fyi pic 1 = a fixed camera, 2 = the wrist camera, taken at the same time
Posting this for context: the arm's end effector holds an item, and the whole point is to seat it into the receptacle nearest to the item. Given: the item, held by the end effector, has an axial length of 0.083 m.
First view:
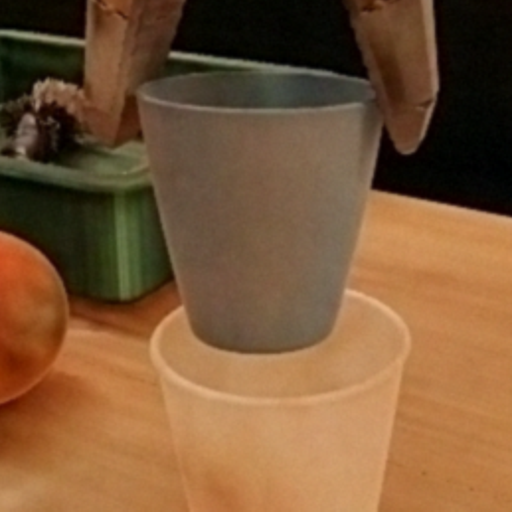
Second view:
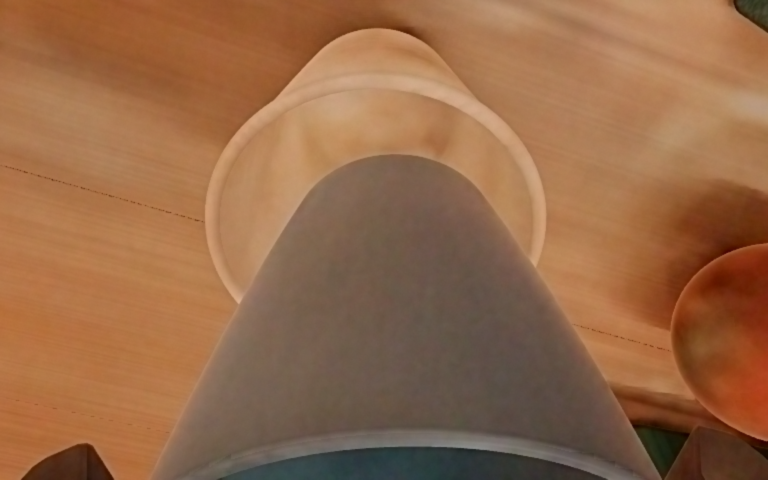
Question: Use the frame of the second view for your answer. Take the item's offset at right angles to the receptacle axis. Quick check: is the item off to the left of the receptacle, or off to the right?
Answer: It's off to the right.

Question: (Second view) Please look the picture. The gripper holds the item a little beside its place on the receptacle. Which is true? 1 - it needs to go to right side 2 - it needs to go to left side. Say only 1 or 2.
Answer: 2

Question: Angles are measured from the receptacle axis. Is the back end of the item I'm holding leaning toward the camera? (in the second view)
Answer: No.

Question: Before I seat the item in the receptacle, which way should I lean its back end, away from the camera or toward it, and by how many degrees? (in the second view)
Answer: Toward the camera, by 6 degrees.

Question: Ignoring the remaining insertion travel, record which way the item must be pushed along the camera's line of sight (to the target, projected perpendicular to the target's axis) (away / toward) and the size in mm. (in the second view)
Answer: Away, 6 mm

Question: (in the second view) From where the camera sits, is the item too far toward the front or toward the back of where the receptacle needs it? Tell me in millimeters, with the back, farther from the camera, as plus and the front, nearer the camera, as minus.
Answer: -6 mm
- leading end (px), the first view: (262,329)
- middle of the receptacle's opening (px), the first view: (281,334)
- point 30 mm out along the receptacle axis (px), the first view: (280,254)
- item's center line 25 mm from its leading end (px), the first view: (262,259)
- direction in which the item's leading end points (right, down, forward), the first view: [-0.01, 0.98, 0.21]
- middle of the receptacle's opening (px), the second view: (375,243)
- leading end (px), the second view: (393,232)
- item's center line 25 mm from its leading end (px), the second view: (395,305)
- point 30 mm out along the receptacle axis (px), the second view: (372,320)
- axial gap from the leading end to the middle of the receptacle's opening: 5 mm
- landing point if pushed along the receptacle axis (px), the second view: (393,222)
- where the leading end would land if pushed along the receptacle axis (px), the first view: (262,342)

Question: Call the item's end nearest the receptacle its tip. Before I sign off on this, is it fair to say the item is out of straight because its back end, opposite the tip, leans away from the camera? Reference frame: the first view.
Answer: Yes

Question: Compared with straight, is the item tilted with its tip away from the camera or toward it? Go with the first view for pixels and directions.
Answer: It's tilted with its tip toward the camera.
